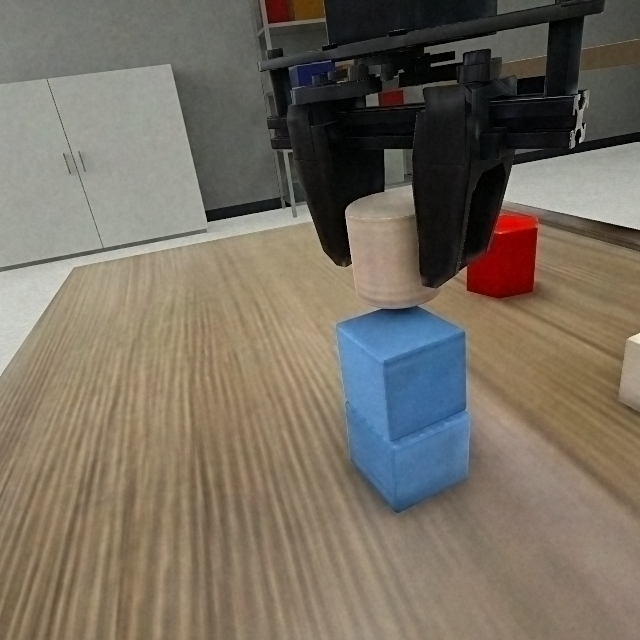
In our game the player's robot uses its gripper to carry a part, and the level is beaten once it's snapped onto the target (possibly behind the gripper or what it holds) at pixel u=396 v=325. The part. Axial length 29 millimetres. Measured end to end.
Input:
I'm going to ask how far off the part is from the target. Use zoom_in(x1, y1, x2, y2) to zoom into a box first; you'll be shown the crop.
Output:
zoom_in(290, 170, 510, 390)
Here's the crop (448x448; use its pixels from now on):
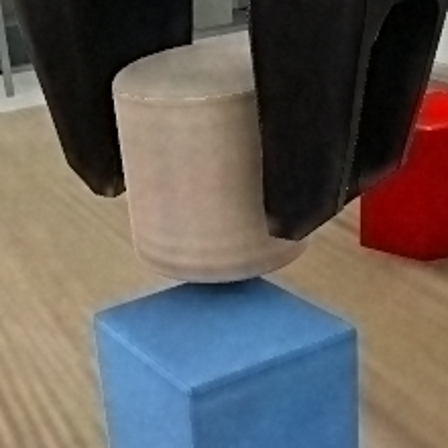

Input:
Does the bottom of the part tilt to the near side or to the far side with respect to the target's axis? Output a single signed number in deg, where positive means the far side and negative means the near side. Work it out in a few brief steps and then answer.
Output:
If it were straight, the part would be seen about 68° from end-on
It's seen about 64° from end-on
Its back end leans 68 - 64 = 4° to the near side, so its bottom points to the far side
So: 4

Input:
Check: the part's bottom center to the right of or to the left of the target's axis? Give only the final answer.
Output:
Right

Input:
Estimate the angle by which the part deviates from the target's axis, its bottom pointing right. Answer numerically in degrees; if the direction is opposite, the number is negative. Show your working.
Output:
Bottom at x=222, y=242
20 mm back along its center line: x=212, y=126
If it were straight, that would be at x=214, y=123
The difference has a component of 3.0 px left
At about 6.55 px/mm, that's 3.0 / 6.55 = 0.5 mm
Its back end leans asin(0.5 / 20) = 1° that way, so its bottom points right
So: 1

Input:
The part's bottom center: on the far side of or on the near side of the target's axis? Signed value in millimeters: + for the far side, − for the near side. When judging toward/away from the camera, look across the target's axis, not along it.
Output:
19.6

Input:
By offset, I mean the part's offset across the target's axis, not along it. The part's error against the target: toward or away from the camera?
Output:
Away
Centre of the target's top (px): x=217, y=317
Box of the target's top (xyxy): [86, 261, 362, 388]
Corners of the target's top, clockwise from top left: x=86, y=311, x=239, y=261, x=362, y=323, x=188, y=388
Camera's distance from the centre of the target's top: 14.4 cm
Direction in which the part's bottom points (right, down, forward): [0.16, 0.86, 0.48]
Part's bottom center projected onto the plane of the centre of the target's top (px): x=223, y=264
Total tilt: 5 degrees
